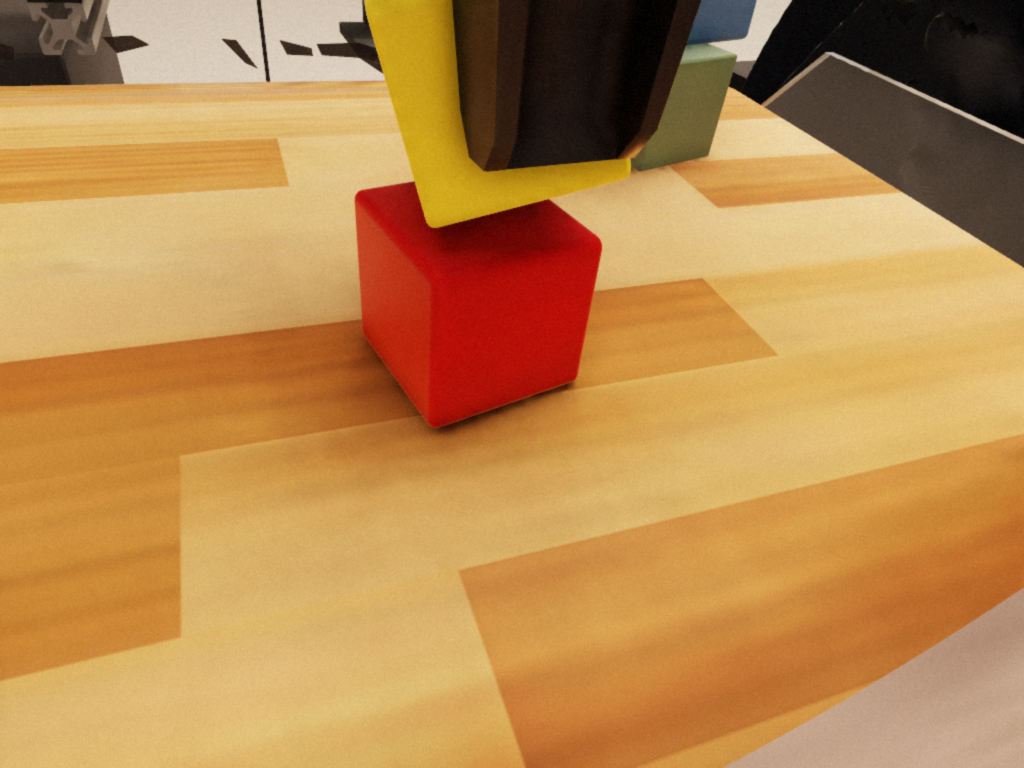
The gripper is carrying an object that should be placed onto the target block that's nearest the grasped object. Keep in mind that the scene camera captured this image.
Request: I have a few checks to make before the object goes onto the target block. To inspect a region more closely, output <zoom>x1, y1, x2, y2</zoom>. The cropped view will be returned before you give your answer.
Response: <zoom>300, 0, 840, 540</zoom>
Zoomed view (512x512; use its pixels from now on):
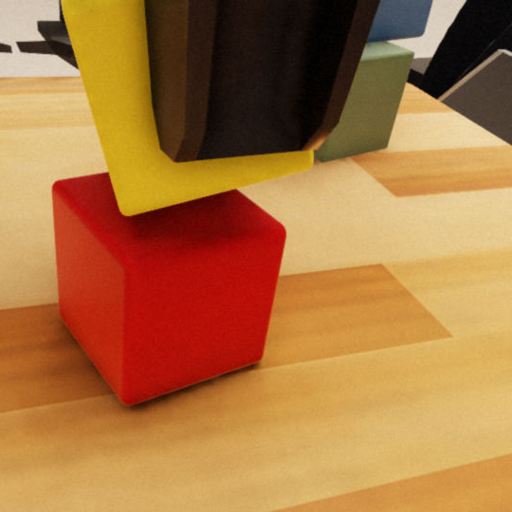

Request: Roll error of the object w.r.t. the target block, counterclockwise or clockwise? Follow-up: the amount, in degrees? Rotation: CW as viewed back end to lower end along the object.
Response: 20.5 degrees clockwise

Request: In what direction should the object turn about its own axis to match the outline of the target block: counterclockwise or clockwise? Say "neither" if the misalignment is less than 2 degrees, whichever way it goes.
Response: counterclockwise

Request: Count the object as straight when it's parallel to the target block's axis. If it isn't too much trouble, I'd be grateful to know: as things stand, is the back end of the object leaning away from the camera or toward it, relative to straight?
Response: Toward

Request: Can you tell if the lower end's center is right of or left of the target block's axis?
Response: right

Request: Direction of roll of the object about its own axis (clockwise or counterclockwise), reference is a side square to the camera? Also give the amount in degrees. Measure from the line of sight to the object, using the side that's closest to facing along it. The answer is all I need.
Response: 6.5 degrees counterclockwise

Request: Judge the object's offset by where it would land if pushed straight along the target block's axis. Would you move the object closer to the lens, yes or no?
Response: Yes

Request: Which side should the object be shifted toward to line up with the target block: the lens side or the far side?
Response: the lens side

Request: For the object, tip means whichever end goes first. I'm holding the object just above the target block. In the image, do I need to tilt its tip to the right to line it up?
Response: No

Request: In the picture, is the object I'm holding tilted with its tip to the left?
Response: No
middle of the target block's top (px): (167, 201)
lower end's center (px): (200, 155)
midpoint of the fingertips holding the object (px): (188, 108)
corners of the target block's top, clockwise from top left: (48, 177), (196, 153), (292, 226), (128, 264)
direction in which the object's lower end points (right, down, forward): [0.17, 0.73, 0.67]
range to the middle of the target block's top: 11.3 cm
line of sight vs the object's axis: 65.2 degrees
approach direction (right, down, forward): [-0.09, 0.76, 0.64]
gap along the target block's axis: 6.7 mm
